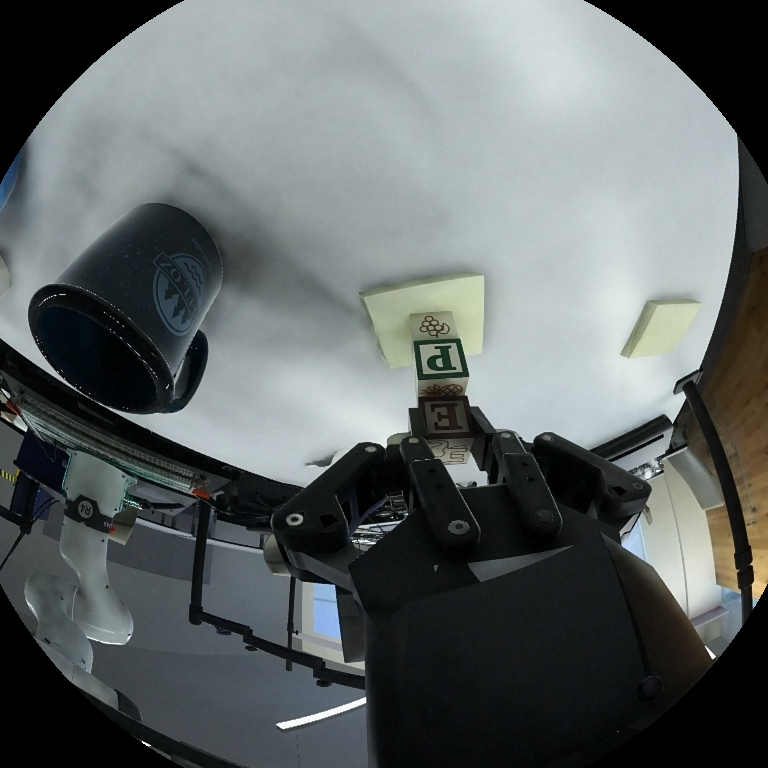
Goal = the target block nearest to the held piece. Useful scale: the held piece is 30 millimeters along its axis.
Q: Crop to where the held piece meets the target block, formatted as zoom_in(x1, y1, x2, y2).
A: zoom_in(400, 360, 520, 480)
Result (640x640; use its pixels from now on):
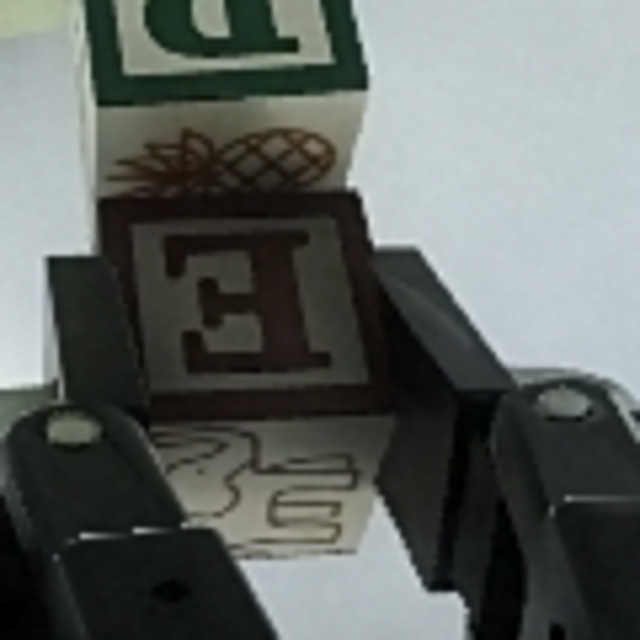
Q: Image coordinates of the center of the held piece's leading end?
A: [217, 276]
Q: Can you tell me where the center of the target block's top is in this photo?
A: [223, 174]
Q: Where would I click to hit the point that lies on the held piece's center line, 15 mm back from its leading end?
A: [232, 382]
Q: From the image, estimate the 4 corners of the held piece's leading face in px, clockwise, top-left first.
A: [95, 195], [361, 186], [323, 346], [86, 355]
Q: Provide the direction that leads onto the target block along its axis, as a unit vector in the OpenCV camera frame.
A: [-0.02, -0.81, 0.58]
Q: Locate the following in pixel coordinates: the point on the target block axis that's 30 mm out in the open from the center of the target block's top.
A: [260, 421]
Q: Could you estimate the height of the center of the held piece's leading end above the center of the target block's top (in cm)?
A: 0.53
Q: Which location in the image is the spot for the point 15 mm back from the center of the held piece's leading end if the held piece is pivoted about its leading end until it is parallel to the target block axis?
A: [233, 392]
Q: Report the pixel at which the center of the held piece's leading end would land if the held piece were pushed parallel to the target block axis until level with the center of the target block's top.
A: [212, 237]
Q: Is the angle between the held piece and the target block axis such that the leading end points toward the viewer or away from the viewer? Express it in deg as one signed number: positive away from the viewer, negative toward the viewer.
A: 8.9
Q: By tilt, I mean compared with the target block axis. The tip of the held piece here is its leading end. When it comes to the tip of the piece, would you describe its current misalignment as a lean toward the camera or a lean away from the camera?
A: Away
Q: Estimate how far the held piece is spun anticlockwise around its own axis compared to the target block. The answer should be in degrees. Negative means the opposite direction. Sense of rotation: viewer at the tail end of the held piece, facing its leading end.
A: -1.4
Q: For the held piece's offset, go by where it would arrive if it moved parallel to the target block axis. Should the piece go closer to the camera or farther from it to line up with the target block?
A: Closer
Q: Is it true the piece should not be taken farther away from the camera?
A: Yes
